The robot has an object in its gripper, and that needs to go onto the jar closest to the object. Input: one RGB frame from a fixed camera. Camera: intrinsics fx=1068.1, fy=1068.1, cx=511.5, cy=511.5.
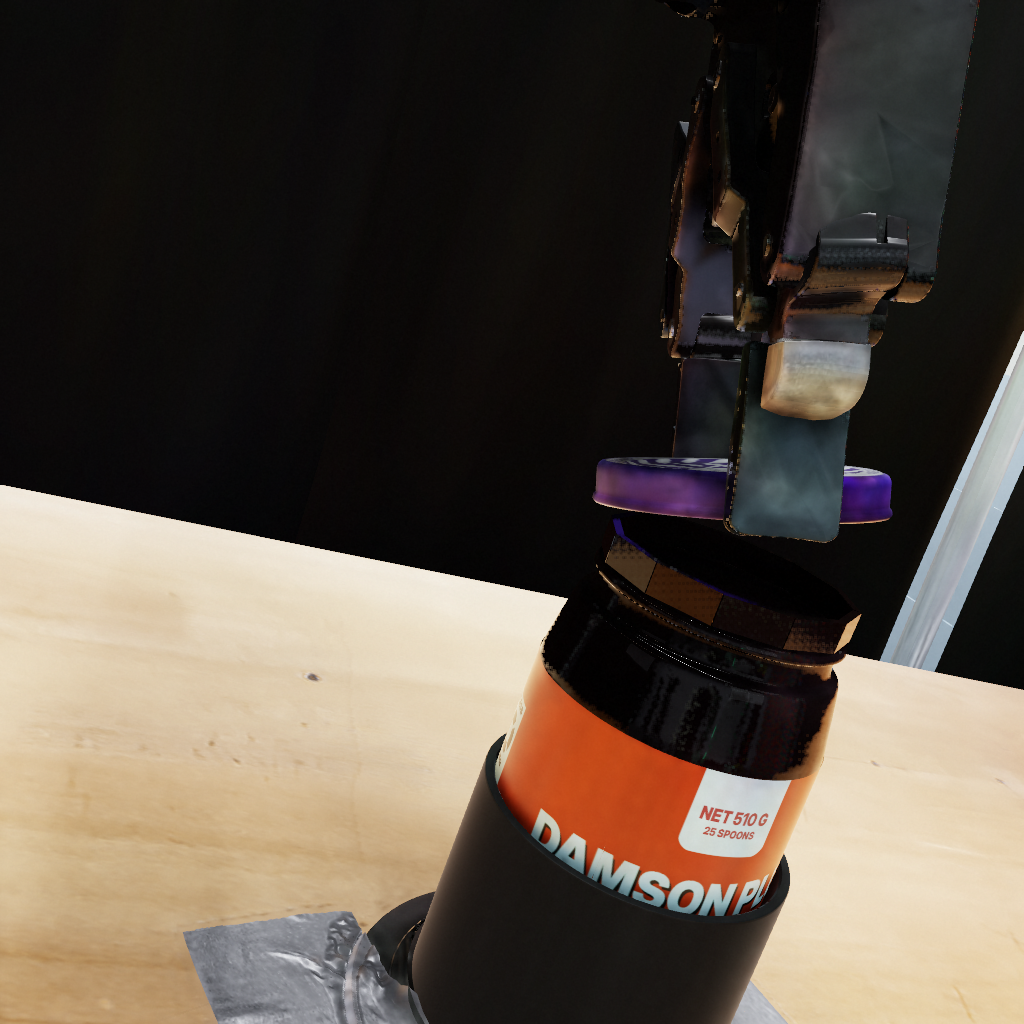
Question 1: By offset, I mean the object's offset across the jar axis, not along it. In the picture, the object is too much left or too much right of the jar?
Too much left

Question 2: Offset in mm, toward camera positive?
-1.6 mm

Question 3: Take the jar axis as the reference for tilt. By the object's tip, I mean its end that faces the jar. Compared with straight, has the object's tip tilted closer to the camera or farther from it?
Closer to the camera.

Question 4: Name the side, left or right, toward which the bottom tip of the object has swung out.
right

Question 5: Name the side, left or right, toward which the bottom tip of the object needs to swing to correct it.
left
